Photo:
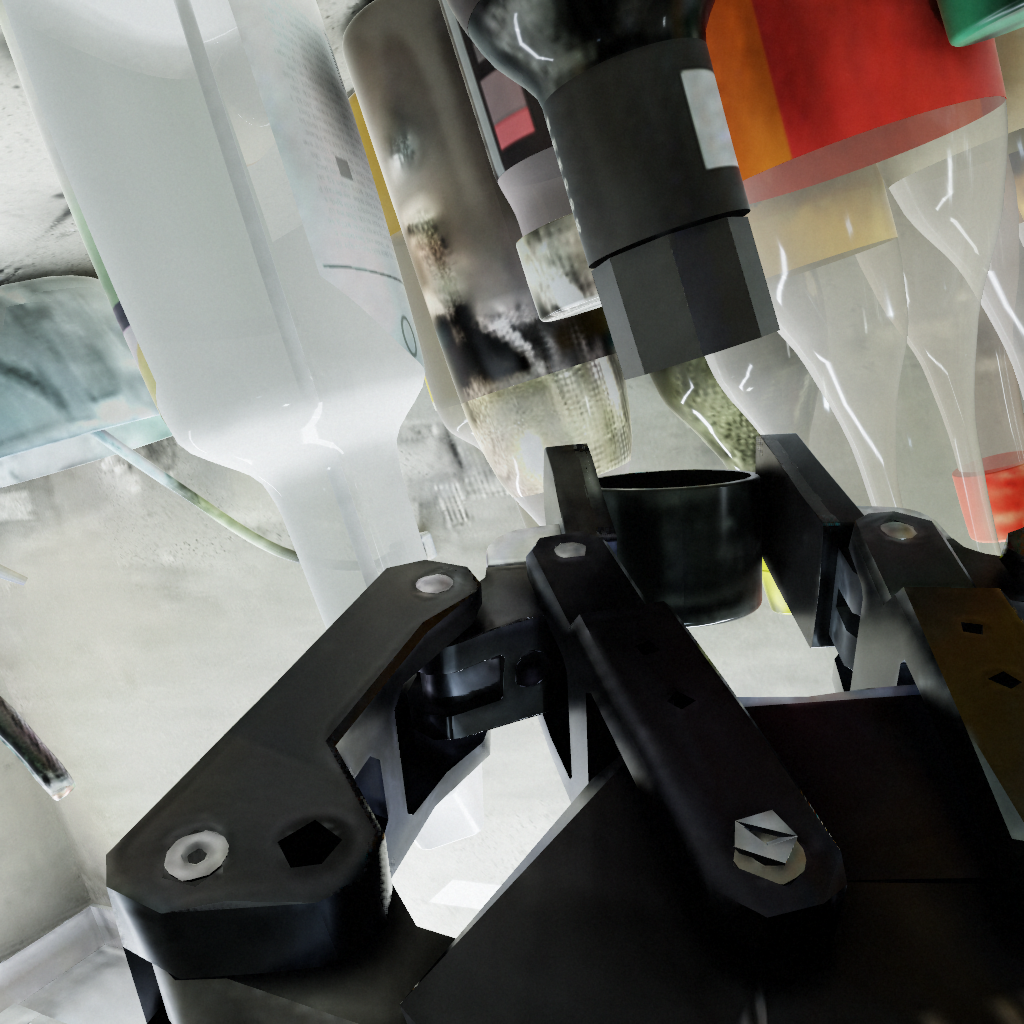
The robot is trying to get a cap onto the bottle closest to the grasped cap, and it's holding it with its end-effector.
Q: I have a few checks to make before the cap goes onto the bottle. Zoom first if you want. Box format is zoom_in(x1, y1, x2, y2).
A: zoom_in(290, 250, 810, 770)
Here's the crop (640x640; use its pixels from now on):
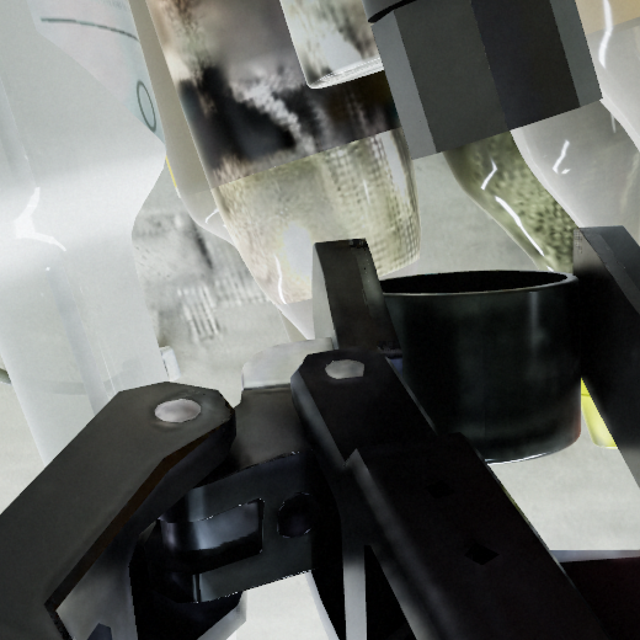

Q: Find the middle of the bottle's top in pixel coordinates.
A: (505, 130)

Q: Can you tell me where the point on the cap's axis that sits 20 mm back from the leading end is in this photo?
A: (469, 412)

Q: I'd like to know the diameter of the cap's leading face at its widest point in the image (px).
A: 227 px

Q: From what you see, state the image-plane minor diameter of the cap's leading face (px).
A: 25 px

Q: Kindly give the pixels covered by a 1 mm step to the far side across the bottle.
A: 0.3

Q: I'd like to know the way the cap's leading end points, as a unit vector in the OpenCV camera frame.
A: [-0.07, -0.99, -0.13]

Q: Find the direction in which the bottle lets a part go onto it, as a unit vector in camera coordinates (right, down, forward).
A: [-0.31, -0.94, -0.11]

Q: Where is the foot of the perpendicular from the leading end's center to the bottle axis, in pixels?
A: (542, 253)

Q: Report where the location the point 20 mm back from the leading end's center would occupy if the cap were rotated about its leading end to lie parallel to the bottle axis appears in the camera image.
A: (502, 406)

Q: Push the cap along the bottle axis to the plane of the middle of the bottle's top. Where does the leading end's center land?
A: (425, 156)

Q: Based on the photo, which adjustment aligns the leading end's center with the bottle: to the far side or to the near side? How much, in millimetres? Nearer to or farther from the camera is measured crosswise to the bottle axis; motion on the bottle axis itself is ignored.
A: Hard to tell from this view: probably between 2 mm to the near side and 18 mm to the far side. I'd look again from closer, or from another side.

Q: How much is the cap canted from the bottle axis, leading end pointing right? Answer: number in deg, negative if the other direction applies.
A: 14

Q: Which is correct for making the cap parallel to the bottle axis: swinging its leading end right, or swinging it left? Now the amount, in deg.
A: Left, 14°

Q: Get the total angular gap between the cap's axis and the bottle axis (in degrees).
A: 14°
